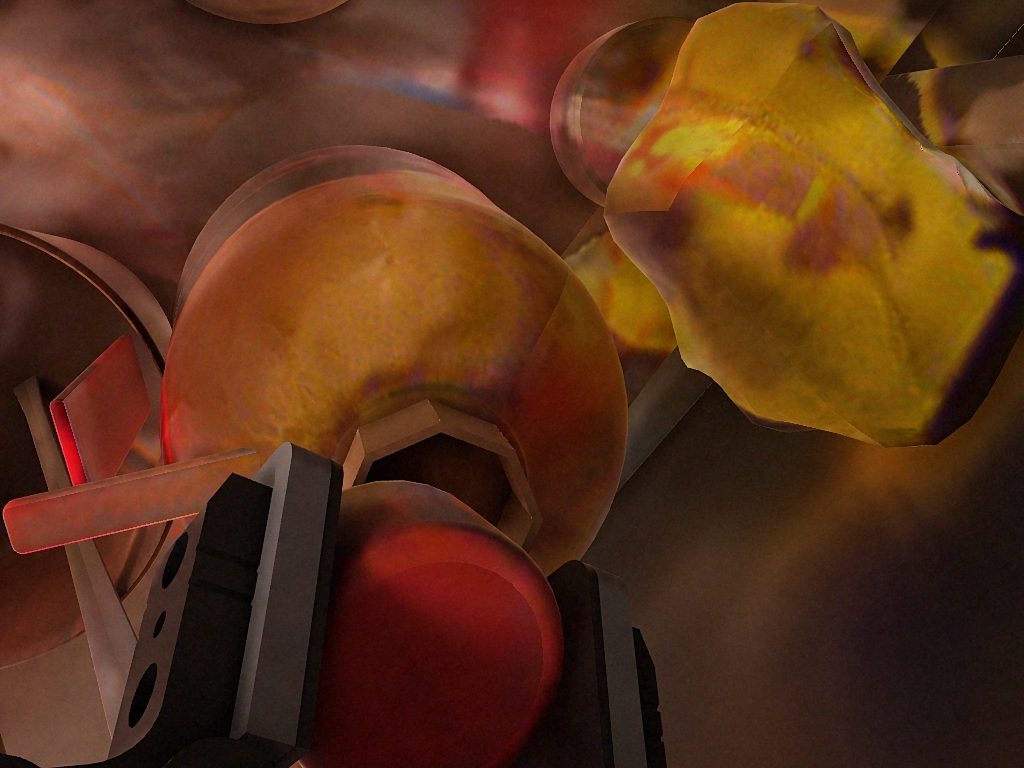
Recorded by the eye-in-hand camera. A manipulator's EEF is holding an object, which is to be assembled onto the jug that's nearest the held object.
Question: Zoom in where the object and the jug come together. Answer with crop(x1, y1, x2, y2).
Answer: crop(100, 208, 660, 768)
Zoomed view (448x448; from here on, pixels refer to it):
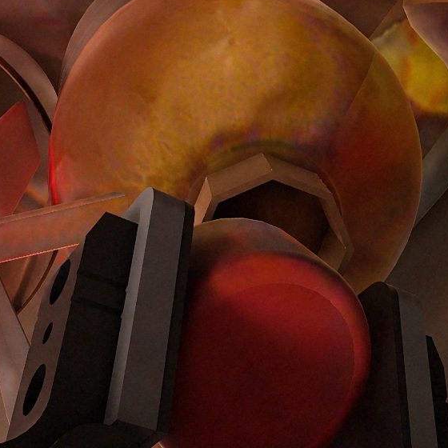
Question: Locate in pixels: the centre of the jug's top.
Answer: (272, 253)
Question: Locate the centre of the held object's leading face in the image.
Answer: (223, 320)
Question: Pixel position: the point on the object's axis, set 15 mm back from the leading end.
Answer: (252, 356)
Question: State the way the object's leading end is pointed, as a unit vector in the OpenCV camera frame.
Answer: [-0.40, -0.19, 0.90]
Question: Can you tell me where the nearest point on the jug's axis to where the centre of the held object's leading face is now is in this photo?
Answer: (282, 277)
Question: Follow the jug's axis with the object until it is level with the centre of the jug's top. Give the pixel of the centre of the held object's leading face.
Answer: (218, 293)
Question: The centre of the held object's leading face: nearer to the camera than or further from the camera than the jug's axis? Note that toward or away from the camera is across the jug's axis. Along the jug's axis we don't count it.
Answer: Further
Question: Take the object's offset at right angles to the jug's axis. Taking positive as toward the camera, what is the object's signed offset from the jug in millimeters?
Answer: -4.1 mm
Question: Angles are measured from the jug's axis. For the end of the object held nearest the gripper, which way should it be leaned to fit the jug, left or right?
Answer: left
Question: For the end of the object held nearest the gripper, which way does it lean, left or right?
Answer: right
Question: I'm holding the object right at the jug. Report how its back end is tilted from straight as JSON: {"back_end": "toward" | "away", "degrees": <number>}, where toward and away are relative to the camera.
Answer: {"back_end": "away", "degrees": 4}
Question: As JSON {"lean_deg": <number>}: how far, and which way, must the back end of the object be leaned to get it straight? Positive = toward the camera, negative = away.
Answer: {"lean_deg": 4}
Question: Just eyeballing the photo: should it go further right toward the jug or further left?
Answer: It should go further right.
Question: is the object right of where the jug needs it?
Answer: no
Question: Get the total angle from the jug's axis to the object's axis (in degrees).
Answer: 13
